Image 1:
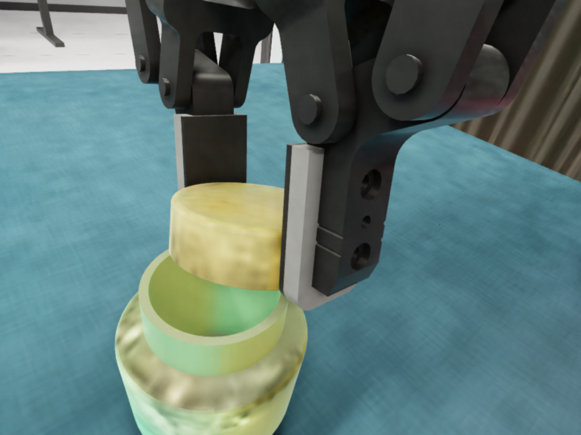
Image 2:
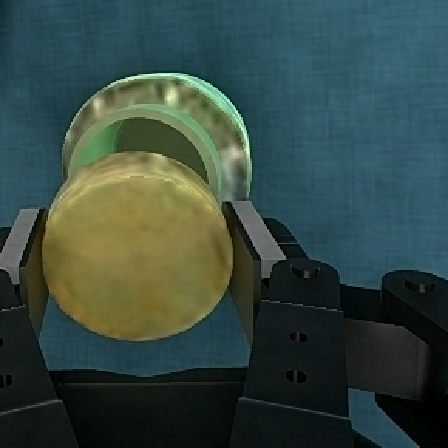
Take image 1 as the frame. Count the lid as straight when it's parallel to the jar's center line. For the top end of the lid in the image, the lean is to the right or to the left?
right
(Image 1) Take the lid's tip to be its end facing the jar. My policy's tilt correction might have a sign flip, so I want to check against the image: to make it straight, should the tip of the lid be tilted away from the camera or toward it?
The tip should be tilted away from the camera.
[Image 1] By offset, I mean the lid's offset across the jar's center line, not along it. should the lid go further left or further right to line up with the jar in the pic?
further left
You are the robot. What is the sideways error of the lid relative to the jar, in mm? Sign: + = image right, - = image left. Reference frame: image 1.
+9.7 mm
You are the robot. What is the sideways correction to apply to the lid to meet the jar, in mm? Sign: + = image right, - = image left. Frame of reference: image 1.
-9.7 mm
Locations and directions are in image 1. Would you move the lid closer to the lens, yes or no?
Yes
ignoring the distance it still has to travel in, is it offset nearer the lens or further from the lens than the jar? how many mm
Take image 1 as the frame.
further from the lens, 6.2 mm
